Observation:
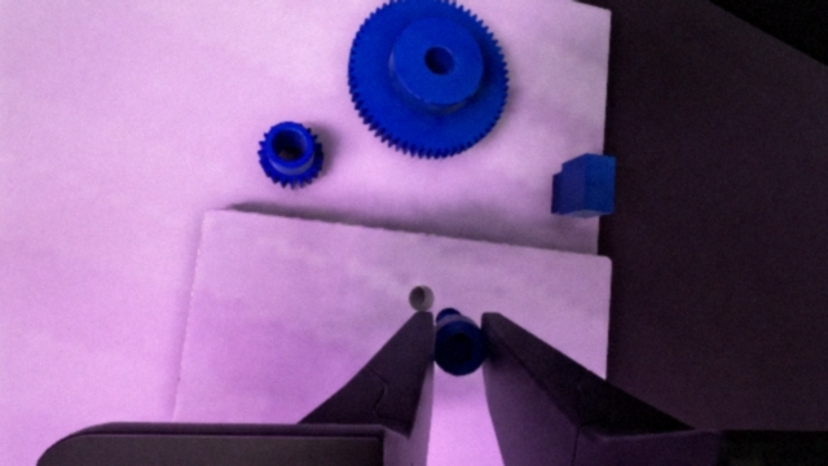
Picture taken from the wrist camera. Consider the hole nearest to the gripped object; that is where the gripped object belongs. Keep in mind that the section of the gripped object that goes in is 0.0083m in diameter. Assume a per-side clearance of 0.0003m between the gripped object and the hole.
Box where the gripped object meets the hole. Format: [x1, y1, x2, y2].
[380, 240, 530, 390]
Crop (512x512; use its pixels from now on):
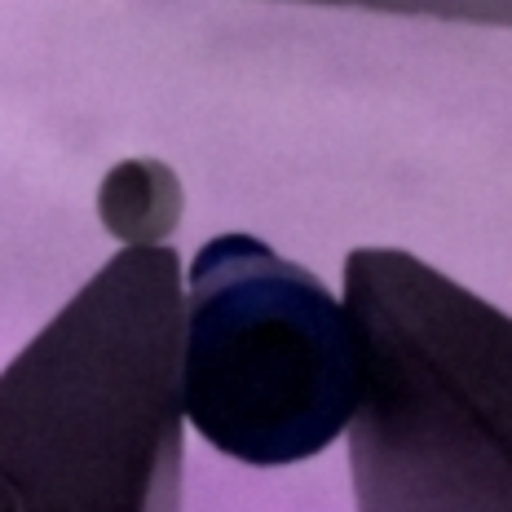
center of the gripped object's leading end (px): [235, 280]
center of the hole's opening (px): [141, 200]
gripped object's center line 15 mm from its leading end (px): [250, 322]
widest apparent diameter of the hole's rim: 88 px
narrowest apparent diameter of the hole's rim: 84 px
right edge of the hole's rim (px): [184, 200]
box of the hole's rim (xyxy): [98, 156, 183, 244]
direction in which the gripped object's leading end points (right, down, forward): [0.00, -0.01, 1.00]
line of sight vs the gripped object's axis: 12.7°
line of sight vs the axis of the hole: 13.8°
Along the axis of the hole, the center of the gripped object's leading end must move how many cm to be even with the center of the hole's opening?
Can't tell exactly when looking along the axis: roughly 2.20 to 3.90 cm. A look from the side would settle it.
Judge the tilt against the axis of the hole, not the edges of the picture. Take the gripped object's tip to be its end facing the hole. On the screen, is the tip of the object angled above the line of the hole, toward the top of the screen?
Yes
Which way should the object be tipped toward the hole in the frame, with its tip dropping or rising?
dropping
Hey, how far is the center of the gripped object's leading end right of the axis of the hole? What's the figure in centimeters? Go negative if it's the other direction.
+0.17
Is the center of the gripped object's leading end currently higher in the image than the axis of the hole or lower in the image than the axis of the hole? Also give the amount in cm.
0.51 cm lower
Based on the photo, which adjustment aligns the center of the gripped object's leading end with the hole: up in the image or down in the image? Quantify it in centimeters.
0.51 cm up
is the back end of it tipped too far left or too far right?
left
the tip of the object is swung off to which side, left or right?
right
